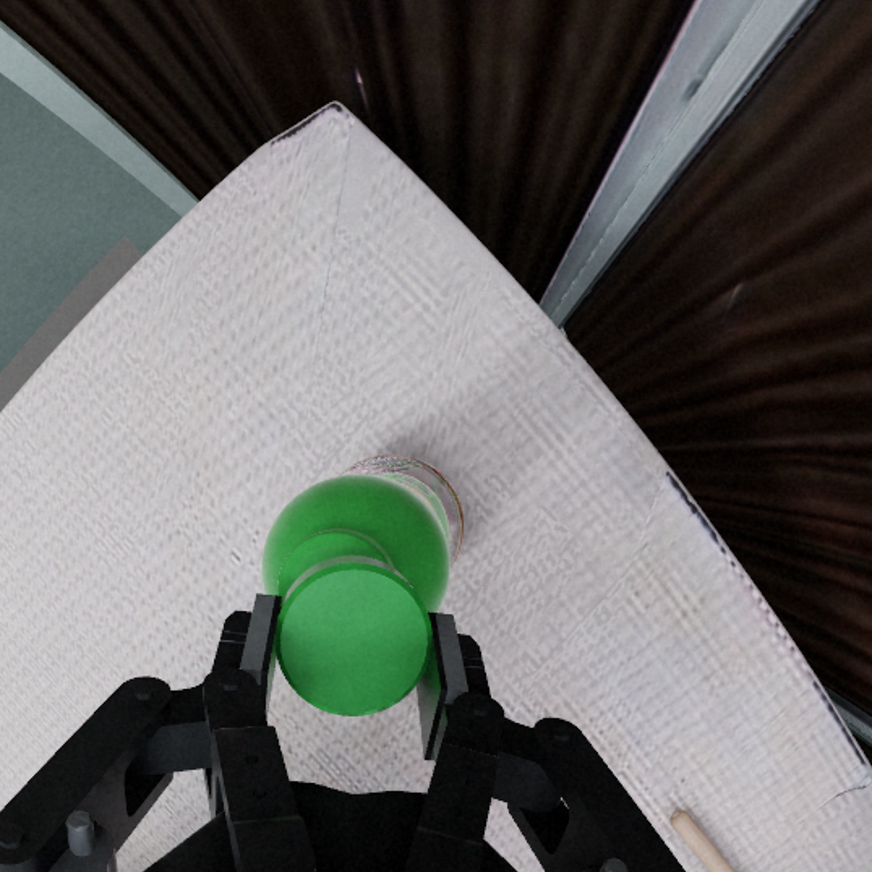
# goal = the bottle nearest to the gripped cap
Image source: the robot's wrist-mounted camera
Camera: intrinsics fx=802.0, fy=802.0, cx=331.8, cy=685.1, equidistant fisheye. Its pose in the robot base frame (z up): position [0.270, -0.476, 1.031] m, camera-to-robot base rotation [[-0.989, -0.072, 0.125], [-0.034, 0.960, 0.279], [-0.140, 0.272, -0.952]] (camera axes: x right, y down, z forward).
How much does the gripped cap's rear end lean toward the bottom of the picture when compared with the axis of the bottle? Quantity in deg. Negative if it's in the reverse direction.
0
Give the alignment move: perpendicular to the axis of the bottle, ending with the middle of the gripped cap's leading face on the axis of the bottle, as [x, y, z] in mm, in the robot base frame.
[6.4, -8.1, 0.0]
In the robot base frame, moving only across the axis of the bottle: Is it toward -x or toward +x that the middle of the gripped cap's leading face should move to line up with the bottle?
+x
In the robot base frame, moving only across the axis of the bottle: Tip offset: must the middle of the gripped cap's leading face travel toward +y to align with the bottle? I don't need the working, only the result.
No
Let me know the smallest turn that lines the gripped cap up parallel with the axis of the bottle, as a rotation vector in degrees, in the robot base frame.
[0, 9, 0]
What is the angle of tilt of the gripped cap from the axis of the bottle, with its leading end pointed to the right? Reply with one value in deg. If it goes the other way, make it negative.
-9
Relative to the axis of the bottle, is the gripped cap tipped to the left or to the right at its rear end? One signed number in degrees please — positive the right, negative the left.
9
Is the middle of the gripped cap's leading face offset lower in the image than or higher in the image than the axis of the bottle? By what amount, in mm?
8 mm lower
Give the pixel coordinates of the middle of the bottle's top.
[334, 591]
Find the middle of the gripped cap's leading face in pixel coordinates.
[351, 628]
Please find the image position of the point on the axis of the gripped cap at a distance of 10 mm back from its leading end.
[353, 636]
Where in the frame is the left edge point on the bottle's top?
[276, 590]
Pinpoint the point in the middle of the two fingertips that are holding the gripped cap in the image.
[350, 643]
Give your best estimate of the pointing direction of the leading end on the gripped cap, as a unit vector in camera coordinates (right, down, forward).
[-0.02, -0.28, 0.96]
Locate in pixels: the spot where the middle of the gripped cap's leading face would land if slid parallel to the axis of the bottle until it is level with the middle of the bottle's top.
[355, 620]
